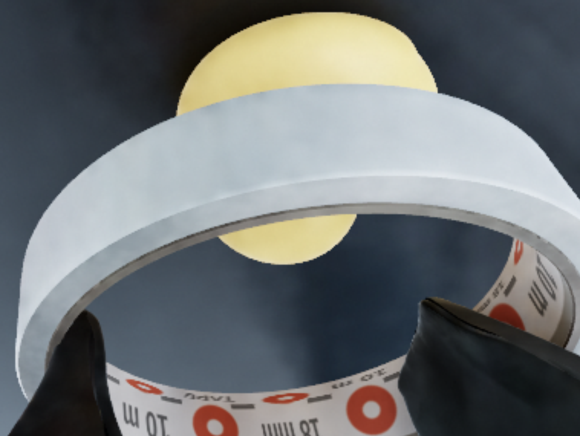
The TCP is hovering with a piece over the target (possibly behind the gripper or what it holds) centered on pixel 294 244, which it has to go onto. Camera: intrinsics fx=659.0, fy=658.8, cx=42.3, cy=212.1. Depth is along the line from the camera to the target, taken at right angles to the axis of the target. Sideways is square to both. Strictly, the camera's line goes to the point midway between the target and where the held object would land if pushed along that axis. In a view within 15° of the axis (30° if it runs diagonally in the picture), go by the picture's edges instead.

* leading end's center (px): [269, 286]
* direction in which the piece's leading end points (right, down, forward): [0.03, -0.72, 0.69]
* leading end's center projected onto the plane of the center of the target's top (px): [267, 275]
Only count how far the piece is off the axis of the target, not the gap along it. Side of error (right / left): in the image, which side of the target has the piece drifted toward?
Left
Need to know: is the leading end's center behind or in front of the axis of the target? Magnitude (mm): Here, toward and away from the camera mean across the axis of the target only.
7.1 mm behind
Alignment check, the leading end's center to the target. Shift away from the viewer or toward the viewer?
toward
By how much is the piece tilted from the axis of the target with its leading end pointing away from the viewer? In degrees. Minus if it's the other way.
1
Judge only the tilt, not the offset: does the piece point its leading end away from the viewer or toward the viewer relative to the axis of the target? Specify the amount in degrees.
1 degree away
